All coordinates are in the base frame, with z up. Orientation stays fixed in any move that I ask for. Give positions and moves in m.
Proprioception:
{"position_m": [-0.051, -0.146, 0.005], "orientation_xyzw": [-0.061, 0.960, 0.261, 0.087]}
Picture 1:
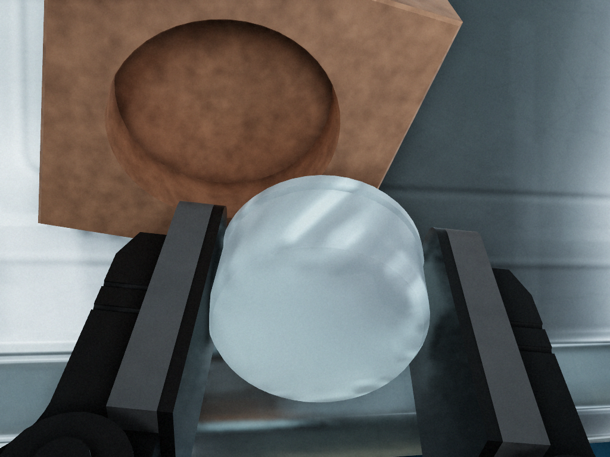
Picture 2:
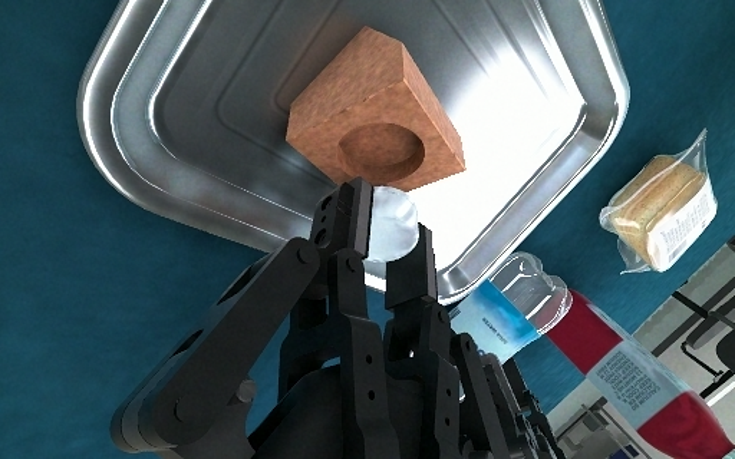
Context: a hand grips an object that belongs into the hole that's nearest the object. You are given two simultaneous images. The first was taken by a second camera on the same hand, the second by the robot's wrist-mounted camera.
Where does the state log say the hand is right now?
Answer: [-0.051, -0.146, 0.005]
